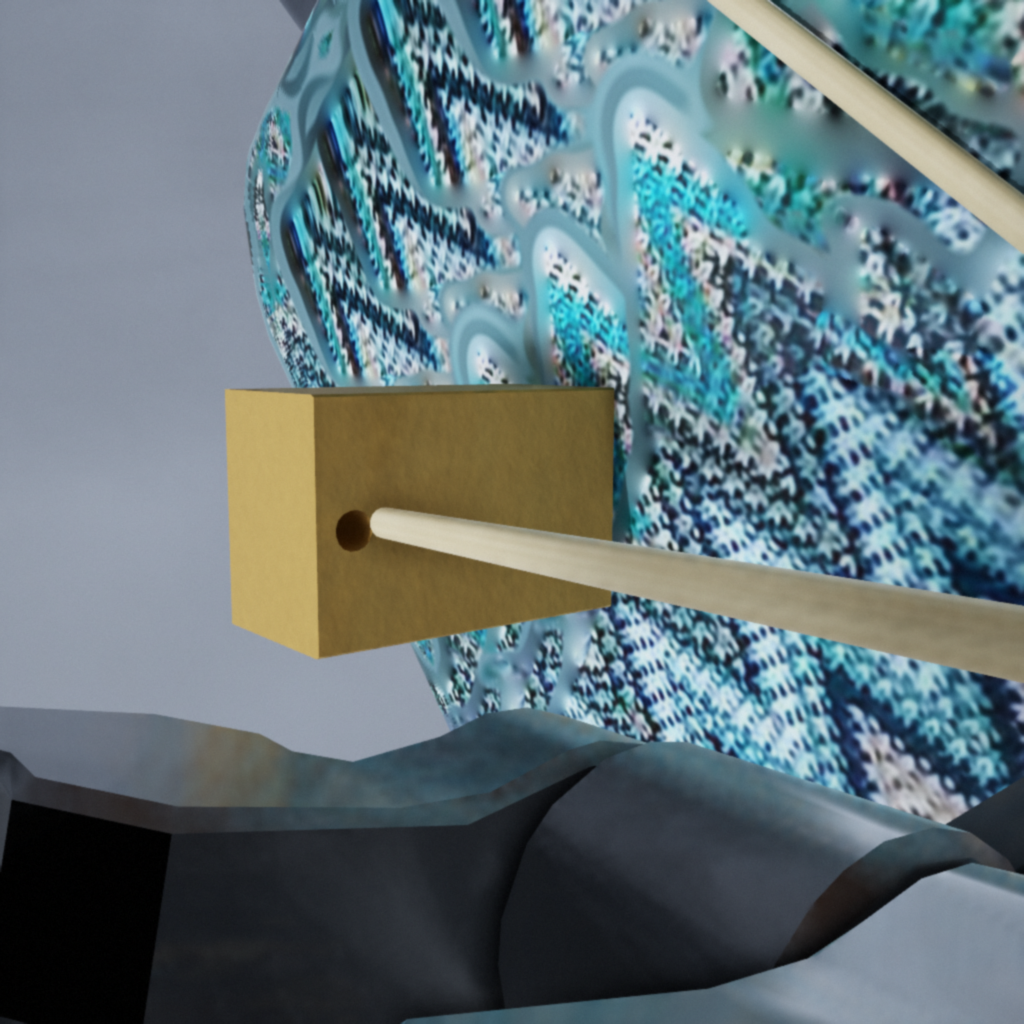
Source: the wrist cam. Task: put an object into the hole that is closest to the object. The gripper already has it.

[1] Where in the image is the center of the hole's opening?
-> (354, 530)

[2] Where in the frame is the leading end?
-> (382, 522)

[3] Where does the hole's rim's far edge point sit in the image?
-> (371, 534)

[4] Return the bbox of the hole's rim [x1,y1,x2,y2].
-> [335, 509, 372, 551]

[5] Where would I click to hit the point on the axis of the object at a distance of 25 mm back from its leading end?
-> (439, 533)

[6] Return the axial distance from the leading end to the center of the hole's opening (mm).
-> 9.7

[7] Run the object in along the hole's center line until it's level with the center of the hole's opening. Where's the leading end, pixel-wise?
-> (356, 516)

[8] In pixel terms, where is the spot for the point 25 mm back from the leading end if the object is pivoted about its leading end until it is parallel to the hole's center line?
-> (457, 538)

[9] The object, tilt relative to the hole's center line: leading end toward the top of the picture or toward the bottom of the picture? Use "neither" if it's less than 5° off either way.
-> neither

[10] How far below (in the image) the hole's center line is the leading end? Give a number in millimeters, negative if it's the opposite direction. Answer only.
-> -2.8

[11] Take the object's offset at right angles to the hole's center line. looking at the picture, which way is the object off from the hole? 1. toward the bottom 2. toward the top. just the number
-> 2

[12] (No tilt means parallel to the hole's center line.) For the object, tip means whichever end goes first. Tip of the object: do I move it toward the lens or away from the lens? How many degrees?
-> Toward the lens, 9°
